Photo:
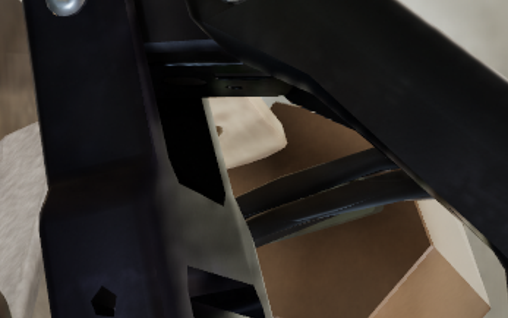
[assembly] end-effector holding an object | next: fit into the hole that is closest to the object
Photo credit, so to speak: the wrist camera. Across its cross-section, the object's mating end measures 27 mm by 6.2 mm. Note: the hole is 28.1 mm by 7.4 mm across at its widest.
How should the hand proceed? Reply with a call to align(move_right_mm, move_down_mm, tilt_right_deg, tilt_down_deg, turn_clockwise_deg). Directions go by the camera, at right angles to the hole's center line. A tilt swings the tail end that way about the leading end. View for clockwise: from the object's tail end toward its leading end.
align(13.9, 14.3, -3, 2, -1)
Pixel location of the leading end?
x=233, y=156
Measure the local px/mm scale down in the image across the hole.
4.9
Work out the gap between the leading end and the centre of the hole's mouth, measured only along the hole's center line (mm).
2.1 mm
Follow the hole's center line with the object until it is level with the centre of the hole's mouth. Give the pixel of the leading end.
x=236, y=159
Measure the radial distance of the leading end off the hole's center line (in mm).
19.9 mm
